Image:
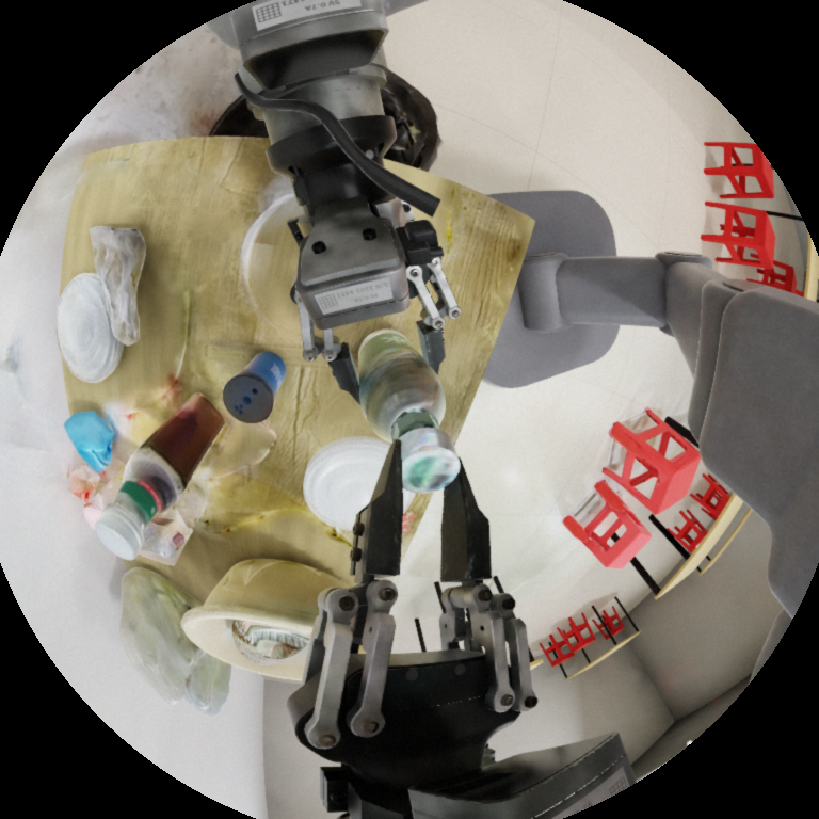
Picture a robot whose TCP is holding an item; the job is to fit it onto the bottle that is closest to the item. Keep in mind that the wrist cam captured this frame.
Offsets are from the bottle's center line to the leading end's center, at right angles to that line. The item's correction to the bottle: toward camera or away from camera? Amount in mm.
Away from camera, 3.1 mm.

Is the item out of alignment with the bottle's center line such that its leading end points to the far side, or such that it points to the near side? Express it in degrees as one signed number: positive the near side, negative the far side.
9

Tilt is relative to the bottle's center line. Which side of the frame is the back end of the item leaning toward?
Left
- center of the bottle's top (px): (419, 441)
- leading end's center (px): (423, 451)
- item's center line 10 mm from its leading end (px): (426, 466)
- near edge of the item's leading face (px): (413, 428)
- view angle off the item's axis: 45°
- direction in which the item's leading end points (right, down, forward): [-0.11, -0.59, 0.80]
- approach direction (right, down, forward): [-0.18, -0.43, 0.88]
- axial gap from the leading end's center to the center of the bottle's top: 13.1 mm
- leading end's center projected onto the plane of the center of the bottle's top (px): (417, 437)
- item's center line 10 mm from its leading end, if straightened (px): (427, 463)
